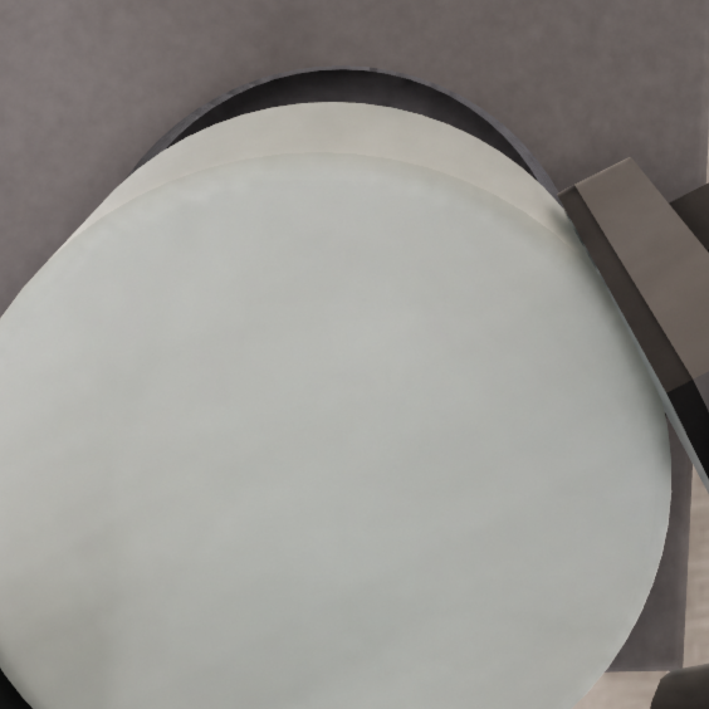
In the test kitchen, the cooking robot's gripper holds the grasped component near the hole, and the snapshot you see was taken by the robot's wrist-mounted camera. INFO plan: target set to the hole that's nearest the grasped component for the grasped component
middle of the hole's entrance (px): x=342, y=316
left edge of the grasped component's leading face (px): x=34, y=391
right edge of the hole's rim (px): x=589, y=310
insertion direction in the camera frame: [-0.15, -0.01, 0.99]
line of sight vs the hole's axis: 10°
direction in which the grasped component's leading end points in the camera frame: [-0.11, -0.18, 0.98]
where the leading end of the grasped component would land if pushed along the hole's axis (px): x=337, y=340
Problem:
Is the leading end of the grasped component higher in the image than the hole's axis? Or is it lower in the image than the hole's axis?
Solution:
lower
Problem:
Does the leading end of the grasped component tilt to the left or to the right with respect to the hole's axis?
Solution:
right
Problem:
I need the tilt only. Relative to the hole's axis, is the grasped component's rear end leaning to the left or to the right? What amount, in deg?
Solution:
2° left
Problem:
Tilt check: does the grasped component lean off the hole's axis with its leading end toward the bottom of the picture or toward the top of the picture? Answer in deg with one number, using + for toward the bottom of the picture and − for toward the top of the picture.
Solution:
-10
